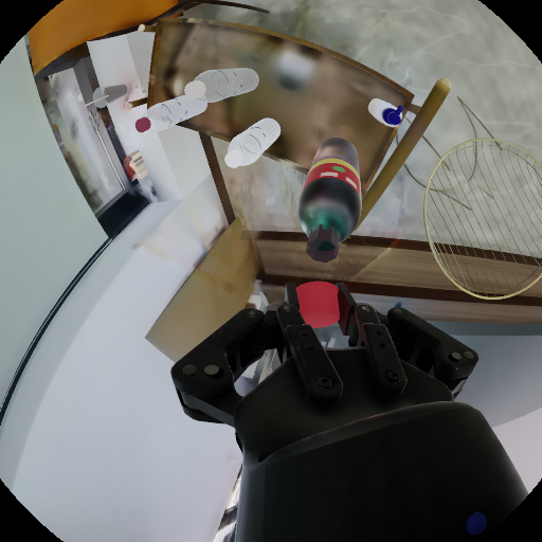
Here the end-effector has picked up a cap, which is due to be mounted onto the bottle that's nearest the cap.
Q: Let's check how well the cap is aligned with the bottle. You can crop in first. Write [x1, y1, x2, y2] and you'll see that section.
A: [260, 200, 400, 340]
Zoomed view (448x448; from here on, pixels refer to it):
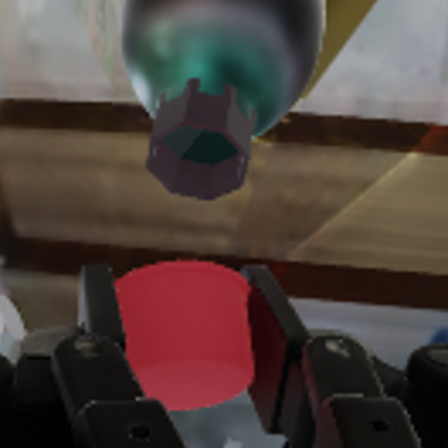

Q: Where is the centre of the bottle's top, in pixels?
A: (196, 162)

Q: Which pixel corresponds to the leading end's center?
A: (177, 299)

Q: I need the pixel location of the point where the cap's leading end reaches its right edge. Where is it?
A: (249, 297)

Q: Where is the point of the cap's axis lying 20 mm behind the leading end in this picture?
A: (183, 382)

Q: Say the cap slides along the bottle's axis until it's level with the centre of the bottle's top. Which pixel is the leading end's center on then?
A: (196, 193)

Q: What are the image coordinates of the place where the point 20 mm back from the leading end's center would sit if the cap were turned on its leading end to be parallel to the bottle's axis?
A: (161, 375)

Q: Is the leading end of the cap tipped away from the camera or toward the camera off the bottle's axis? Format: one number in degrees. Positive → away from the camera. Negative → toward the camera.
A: -7

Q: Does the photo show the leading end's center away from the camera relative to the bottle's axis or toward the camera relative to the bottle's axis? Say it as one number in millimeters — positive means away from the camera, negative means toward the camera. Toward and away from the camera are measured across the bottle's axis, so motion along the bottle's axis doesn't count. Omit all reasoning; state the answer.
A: 10.0

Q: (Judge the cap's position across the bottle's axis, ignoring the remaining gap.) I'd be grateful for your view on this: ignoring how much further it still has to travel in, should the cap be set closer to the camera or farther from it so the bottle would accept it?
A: closer

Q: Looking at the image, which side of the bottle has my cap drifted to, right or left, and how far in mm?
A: Right, 1.4 mm

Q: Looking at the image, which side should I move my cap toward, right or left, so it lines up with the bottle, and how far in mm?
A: Left, 1.4 mm

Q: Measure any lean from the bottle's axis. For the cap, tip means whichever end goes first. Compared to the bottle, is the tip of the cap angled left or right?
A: Left.

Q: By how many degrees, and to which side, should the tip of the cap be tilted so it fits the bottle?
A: 14° to the right
